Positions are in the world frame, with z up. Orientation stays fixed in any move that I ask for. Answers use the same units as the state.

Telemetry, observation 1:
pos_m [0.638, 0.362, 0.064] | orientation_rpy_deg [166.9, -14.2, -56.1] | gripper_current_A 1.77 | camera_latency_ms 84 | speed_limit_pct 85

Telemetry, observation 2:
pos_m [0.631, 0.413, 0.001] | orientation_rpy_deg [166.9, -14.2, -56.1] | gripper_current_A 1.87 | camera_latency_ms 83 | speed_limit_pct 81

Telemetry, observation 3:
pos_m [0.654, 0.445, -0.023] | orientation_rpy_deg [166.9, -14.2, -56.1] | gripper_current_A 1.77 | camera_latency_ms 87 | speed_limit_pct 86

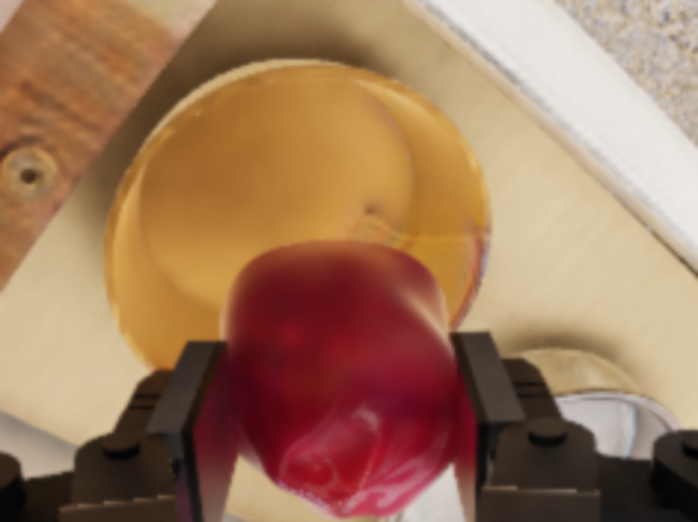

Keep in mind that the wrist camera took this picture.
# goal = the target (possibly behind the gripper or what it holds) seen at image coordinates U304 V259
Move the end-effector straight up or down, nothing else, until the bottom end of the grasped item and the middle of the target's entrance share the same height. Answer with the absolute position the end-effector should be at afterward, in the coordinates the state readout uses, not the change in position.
[0.654, 0.445, -0.049]

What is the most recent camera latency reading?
87 ms

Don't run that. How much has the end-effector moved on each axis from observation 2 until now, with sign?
[0.023, 0.032, -0.024]
